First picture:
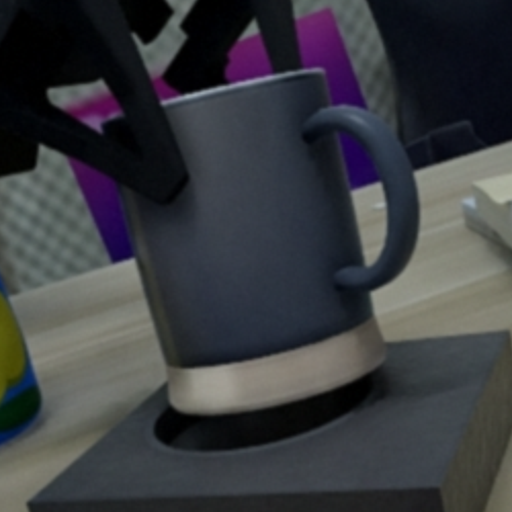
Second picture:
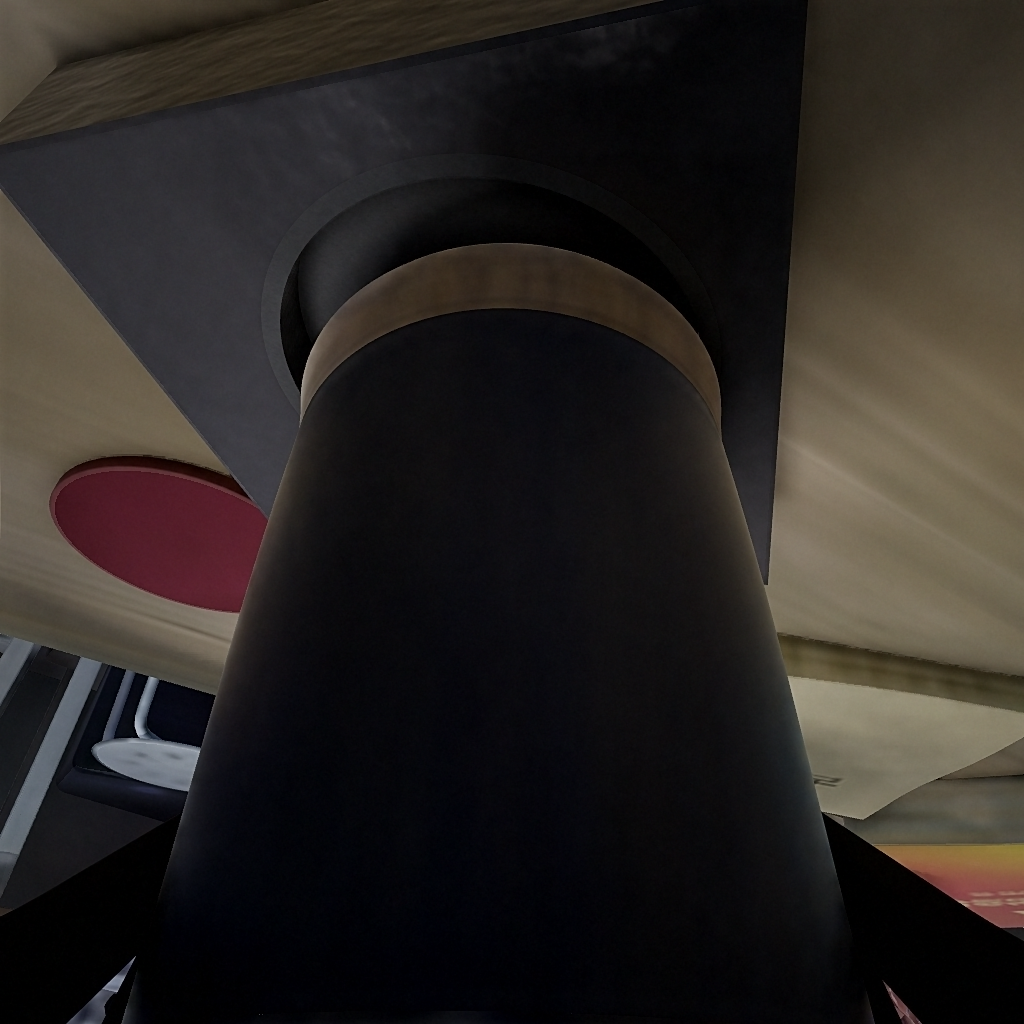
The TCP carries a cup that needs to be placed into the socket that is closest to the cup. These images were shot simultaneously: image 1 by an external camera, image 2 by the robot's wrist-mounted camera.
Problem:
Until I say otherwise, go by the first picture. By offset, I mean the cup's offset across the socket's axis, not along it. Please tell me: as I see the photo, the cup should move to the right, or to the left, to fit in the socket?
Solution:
To the left
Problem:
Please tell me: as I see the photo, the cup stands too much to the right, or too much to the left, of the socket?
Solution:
Too much to the right
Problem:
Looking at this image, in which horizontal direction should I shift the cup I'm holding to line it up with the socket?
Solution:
To the left.
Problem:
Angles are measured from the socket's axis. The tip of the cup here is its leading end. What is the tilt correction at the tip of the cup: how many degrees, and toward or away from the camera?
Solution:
6° away from the camera
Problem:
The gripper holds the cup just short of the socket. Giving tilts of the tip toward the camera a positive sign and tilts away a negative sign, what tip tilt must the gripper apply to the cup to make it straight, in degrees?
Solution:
-6°
